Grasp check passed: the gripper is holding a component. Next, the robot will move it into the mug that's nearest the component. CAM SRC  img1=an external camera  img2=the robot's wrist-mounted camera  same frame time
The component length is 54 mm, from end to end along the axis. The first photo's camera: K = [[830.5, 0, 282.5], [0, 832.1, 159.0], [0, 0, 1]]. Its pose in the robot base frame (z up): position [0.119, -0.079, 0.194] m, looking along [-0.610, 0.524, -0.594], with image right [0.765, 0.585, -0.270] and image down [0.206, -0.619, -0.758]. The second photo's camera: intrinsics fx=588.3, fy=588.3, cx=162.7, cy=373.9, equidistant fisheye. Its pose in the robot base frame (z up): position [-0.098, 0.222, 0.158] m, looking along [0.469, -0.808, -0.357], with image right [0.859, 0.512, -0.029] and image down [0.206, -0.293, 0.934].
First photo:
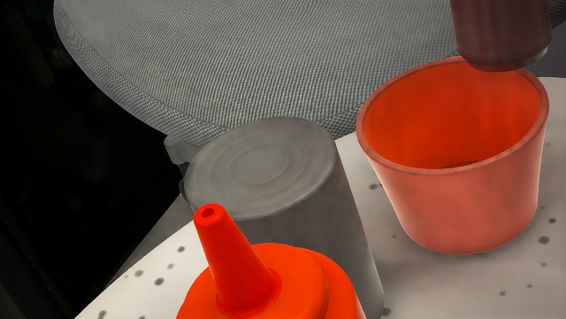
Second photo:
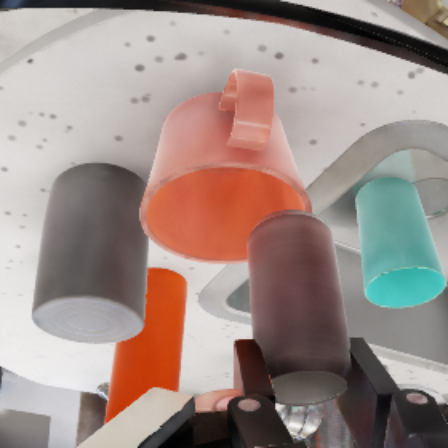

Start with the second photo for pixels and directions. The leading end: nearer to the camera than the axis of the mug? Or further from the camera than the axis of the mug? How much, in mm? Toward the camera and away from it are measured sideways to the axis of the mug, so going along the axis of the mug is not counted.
5.9 mm nearer

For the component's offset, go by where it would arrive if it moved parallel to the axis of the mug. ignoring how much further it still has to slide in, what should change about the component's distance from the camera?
make it farther

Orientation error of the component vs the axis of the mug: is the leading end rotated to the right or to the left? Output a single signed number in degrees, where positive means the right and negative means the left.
-1

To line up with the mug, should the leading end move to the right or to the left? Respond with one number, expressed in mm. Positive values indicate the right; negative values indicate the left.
-20.3

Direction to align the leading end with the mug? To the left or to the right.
Left

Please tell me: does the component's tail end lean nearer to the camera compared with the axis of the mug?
Yes

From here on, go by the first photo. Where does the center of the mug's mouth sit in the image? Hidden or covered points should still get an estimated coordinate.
(449, 110)

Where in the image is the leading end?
(505, 52)

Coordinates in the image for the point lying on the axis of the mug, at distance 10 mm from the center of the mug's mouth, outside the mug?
(443, 83)

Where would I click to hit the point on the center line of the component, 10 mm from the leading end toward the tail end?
(501, 22)

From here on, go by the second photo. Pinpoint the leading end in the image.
(289, 234)

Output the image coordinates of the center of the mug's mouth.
(226, 219)

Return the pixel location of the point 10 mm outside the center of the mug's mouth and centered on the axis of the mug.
(226, 244)

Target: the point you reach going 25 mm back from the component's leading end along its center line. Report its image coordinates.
(296, 299)

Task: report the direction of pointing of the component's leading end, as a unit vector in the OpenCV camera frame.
[0.03, -0.90, 0.44]

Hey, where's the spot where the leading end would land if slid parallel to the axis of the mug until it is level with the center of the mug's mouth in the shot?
(286, 206)

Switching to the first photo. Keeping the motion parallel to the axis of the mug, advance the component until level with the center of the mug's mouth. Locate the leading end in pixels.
(509, 82)
